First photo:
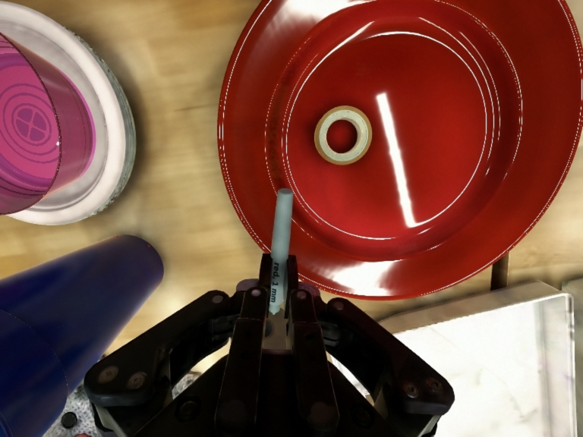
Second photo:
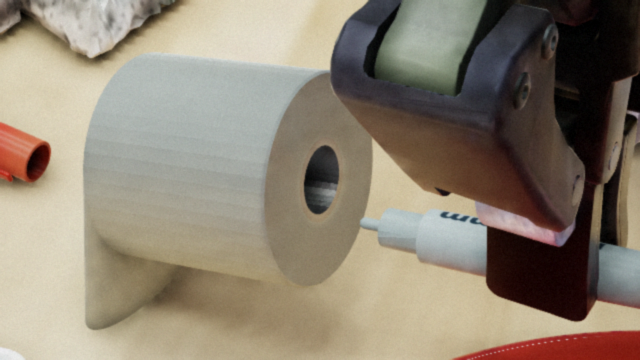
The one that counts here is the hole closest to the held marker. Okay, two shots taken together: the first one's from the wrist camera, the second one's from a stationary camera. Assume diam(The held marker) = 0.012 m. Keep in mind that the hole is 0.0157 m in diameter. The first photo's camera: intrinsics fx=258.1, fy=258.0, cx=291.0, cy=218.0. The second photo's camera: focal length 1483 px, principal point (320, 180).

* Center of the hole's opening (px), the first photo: (262, 328)
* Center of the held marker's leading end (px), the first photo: (273, 314)
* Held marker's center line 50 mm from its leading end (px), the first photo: (278, 264)
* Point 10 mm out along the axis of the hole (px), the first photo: (262, 320)
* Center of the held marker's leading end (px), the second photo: (360, 222)
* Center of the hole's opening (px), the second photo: (321, 179)
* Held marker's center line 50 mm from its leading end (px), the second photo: (575, 266)
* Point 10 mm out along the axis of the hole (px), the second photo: (360, 185)
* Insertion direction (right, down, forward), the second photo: [-0.86, -0.13, 0.49]
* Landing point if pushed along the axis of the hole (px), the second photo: (308, 213)
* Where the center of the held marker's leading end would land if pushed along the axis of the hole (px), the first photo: (272, 324)
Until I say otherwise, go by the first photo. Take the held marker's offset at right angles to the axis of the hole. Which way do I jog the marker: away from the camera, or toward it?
toward
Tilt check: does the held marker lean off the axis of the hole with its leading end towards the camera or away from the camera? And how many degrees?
Towards, 2°
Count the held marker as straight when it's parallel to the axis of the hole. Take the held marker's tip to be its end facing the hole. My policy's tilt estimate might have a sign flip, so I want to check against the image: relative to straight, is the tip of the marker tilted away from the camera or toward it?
The tip is tilted toward the camera.
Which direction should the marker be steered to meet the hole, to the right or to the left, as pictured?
It should be steered to the left.
